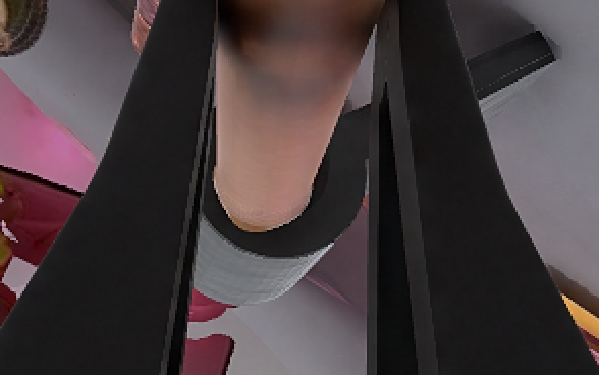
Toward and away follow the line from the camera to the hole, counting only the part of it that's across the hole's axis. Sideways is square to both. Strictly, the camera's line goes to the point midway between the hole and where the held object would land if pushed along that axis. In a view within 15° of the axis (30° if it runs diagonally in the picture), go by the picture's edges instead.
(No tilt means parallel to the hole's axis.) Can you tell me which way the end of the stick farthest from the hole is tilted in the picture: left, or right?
Left
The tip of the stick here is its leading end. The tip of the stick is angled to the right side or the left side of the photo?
It is angled to the right side.
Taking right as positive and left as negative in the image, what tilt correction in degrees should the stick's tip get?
-3°
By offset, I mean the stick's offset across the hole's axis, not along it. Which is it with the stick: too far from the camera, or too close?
Too close to the camera, 5.2 mm.
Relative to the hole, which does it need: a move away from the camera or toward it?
away
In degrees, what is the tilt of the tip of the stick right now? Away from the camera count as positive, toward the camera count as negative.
+7°
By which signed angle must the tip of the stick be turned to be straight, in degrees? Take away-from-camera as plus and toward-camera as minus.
-7°
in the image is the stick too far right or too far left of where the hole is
too far left
